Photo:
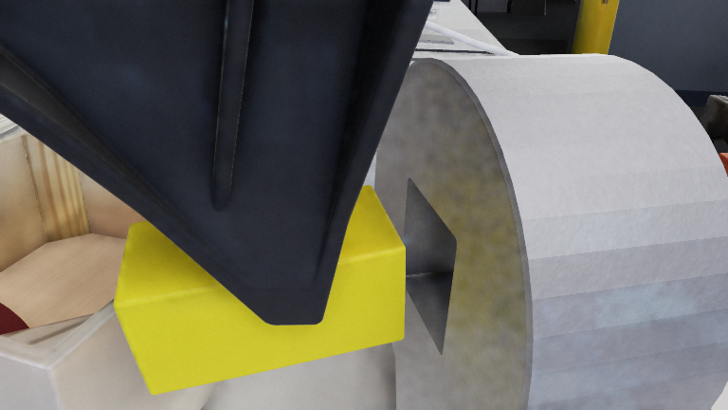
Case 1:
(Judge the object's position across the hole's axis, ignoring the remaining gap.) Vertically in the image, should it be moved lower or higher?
Lower
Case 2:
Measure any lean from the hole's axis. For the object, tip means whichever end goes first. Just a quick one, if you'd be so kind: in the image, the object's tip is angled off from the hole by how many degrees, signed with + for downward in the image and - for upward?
-4°
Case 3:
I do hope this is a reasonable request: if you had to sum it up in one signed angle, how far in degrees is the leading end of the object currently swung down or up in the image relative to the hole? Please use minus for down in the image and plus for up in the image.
+4°
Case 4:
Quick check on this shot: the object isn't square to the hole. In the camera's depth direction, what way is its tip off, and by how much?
Toward the camera, 2°
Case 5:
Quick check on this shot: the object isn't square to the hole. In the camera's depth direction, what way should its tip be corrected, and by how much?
Away from the camera, 2°
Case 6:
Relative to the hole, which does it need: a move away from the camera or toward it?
toward
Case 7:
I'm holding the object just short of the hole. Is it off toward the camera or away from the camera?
It's off away from the camera.
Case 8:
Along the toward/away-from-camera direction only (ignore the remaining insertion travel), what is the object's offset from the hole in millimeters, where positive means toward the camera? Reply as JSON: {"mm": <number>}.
{"mm": -3}
